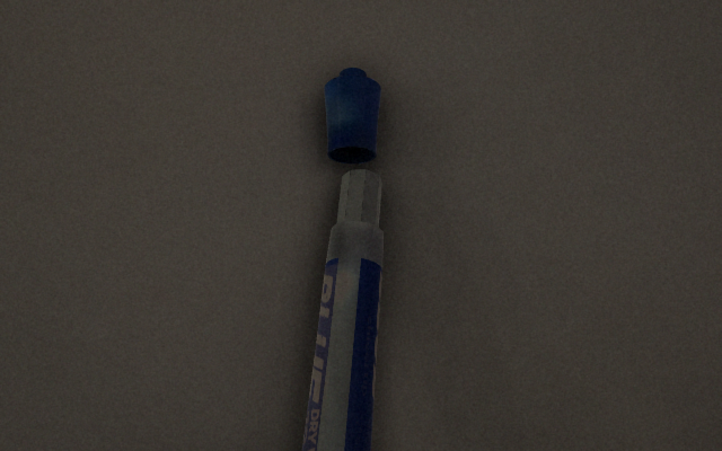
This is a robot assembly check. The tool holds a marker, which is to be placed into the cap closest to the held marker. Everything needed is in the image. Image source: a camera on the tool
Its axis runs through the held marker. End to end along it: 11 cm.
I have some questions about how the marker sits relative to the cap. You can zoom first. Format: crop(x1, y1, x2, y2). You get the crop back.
crop(270, 80, 480, 290)
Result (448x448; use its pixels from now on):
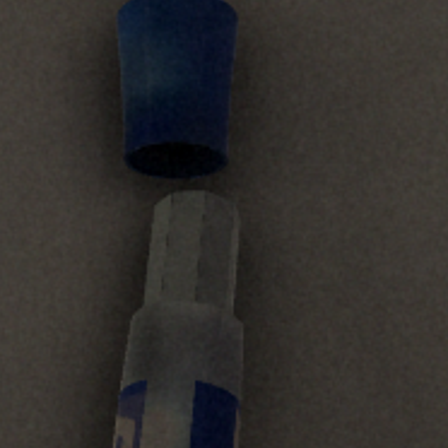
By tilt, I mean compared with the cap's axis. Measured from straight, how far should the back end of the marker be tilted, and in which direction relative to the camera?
11.9°, away from the camera
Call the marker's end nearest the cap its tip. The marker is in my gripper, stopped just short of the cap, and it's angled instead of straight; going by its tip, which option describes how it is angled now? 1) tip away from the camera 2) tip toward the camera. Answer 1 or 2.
1
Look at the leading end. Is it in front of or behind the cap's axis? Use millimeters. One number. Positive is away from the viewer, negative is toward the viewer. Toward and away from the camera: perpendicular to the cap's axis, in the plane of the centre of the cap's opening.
0.5
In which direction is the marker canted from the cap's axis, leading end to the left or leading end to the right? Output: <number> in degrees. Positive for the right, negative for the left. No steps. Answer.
4.4
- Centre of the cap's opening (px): (175, 160)
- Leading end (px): (197, 213)
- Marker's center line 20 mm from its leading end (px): (186, 333)
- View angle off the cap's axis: 68.3°
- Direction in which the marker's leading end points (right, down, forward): [0.08, -0.89, 0.45]
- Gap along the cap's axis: 8.1 mm
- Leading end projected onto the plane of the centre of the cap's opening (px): (198, 162)
